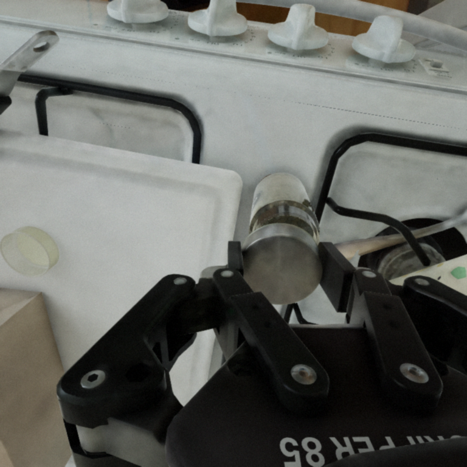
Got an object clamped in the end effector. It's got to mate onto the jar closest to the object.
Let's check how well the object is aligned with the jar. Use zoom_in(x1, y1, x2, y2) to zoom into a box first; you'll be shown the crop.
zoom_in(200, 210, 360, 370)
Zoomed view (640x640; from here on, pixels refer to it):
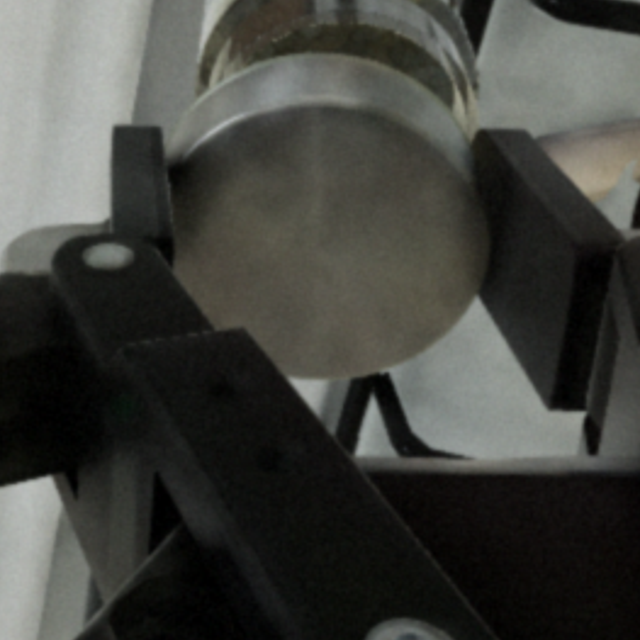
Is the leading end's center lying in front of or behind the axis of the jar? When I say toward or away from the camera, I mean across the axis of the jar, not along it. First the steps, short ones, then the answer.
Leading end at x=315, y=196, jar at x=340, y=138
Gap along the axis ≈ 3.7 mm
Pushed straight on, it lands at x=314, y=184
Its miss has a component of 43.8 px away from the viewer
Scale that way ≈ 6.15 px/mm
Offset = 43.8 / 6.15 = 7.1 mm
Final answer: Behind
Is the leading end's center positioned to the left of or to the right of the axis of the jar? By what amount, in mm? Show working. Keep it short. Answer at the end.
Leading end at x=315, y=196, jar at x=340, y=138
Gap along the axis ≈ 3.7 mm
Pushed straight on, it lands at x=314, y=184
Its miss has a component of 30.0 px to the left
Scale that way ≈ 7.05 px/mm
Offset = 30.0 / 7.05 = 4.3 mm
Final answer: Left, 4.3 mm
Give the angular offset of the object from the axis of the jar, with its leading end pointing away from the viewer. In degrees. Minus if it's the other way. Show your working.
Leading end at x=315, y=196
10 mm back along its center line: x=316, y=234
If it were straight, that would be at x=317, y=233
The difference has a component of 1.1 px away from the viewer
At about 6.38 px/mm, that's 1.1 / 6.38 = 0.2 mm
Its back end leans asin(0.2 / 10) = 1° that way, so its leading end points toward the viewer
Final answer: -1
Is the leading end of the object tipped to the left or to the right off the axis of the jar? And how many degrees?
Right, 1°
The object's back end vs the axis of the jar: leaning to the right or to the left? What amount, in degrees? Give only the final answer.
Left, 1°
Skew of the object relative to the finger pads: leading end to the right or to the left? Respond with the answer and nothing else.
Right
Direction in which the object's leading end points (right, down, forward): [0.12, -0.44, 0.89]
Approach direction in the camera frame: [0.11, -0.42, 0.90]
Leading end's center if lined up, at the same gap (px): x=341, y=149
